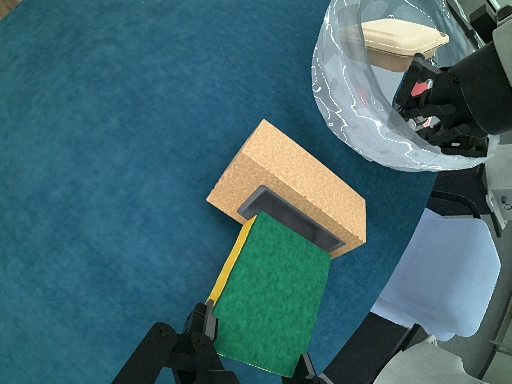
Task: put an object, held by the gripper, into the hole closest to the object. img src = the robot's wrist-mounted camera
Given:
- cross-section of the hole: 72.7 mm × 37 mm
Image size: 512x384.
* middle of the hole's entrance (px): (290, 228)
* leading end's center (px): (287, 239)
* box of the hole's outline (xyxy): [240, 188, 340, 258]
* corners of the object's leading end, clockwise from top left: (242, 224), (261, 208), (332, 254), (307, 263)
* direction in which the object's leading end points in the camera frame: [0.35, -0.70, 0.62]
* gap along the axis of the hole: 3 mm
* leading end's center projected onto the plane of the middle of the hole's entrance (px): (288, 237)
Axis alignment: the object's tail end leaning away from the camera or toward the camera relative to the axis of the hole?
away
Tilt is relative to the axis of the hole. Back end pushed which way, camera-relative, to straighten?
Toward the camera.
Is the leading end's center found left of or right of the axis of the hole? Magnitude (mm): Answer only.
0 mm
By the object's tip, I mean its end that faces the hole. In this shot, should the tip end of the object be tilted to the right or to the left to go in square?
It should be tilted to the left.
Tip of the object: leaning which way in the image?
Right
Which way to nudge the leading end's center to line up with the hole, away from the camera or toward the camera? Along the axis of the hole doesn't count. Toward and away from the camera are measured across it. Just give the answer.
toward
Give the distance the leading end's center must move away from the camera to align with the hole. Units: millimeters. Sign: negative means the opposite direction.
-12
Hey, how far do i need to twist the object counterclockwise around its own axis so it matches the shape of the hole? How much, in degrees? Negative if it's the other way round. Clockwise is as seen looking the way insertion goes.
-1
